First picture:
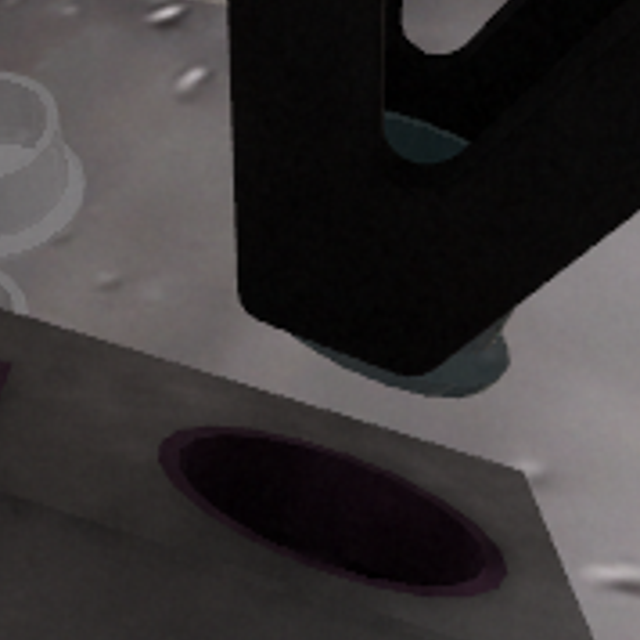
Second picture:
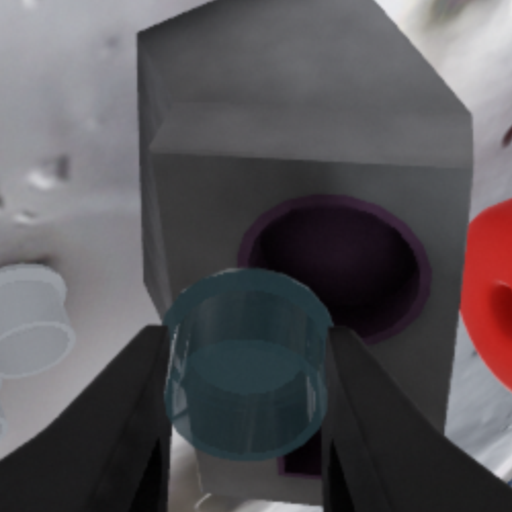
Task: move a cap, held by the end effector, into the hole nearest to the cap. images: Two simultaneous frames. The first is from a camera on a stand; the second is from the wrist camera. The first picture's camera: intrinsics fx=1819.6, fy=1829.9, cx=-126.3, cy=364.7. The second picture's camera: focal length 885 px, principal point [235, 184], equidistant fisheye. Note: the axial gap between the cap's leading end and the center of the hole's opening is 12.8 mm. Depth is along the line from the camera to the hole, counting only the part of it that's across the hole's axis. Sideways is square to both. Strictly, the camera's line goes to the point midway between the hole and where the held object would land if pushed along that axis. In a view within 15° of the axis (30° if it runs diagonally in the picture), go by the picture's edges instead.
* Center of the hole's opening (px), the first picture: [330, 505]
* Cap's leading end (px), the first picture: [365, 312]
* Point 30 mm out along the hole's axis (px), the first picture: [471, 130]
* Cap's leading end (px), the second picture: [248, 338]
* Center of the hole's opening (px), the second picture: [333, 276]
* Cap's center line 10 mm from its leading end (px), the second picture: [246, 387]
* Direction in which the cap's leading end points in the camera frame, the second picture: [0.03, -0.45, 0.89]
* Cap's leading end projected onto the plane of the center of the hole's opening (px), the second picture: [266, 277]
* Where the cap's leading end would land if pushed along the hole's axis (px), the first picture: [311, 458]
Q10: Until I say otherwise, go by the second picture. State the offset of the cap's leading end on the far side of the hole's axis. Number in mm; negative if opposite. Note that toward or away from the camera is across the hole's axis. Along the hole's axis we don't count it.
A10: 3
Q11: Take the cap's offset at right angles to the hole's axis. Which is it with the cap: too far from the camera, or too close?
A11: Too far from the camera, 3 mm.
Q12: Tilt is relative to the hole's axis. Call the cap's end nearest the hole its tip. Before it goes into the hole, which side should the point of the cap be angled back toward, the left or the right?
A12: It should be angled back toward the right.
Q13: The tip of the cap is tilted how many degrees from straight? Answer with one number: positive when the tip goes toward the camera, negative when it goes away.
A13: -8.5°
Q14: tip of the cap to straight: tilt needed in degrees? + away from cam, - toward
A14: -8.5°
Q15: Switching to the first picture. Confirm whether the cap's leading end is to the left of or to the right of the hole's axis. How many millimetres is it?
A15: Left, 3 mm
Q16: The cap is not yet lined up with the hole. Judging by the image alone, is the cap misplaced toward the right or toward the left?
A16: Toward the left
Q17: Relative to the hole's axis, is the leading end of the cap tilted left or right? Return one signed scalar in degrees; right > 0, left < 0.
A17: -7.9
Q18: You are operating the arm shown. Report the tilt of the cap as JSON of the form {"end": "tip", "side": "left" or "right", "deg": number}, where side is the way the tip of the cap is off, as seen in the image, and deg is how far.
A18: {"end": "tip", "side": "left", "deg": 7.9}
